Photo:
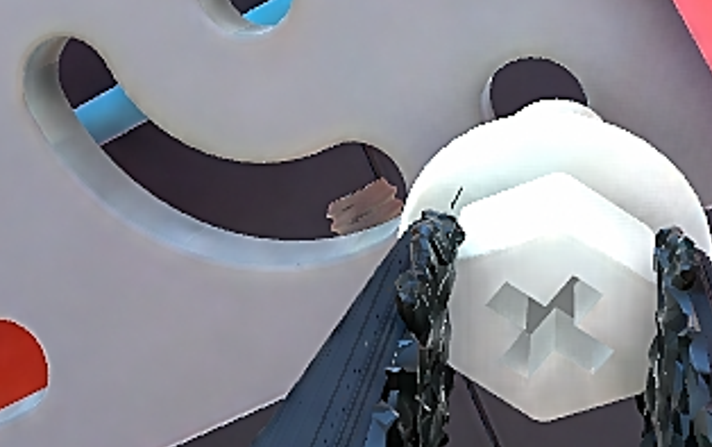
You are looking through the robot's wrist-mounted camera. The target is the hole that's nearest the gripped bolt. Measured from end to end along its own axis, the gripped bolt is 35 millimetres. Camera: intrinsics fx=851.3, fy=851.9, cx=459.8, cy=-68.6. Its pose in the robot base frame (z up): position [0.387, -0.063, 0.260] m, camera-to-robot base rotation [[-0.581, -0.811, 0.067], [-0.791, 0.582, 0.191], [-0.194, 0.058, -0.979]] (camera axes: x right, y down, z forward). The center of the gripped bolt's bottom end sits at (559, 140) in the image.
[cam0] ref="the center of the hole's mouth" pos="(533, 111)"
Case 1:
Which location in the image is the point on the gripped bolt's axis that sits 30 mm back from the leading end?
(555, 289)
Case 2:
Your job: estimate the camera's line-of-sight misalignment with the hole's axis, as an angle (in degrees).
16°
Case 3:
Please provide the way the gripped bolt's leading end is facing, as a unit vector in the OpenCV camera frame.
[0.13, -0.28, 0.95]
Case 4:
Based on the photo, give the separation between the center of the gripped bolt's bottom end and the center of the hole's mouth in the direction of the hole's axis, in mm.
5 mm
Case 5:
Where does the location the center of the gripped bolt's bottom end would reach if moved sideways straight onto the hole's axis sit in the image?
(529, 120)
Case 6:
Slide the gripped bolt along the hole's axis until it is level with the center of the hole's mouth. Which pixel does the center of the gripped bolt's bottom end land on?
(561, 130)
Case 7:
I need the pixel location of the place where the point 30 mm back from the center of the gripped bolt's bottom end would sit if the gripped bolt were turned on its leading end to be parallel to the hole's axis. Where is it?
(535, 228)
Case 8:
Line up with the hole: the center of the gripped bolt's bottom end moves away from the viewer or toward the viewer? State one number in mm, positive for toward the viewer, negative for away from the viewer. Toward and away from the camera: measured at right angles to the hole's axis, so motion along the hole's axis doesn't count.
1
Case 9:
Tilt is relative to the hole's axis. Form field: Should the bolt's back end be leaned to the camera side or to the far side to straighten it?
The back end should be leaned 11° to the camera side.
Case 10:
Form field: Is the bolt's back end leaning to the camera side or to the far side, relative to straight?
The back end leans 11° to the far side.
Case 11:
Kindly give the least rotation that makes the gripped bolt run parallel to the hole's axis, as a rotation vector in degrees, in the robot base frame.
[5, 12, 0]
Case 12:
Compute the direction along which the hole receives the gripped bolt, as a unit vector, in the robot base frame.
[0.00, 0.00, -1.00]
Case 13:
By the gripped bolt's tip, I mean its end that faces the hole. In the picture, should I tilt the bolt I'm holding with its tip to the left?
No
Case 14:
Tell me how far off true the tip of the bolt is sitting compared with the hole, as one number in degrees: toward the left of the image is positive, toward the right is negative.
7°
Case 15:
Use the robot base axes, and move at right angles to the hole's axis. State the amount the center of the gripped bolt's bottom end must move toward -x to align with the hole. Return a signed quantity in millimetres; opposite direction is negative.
-4
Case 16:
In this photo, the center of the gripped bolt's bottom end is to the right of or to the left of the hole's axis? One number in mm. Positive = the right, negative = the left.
5
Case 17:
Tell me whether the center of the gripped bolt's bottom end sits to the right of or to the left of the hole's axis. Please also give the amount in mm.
Right, 5 mm
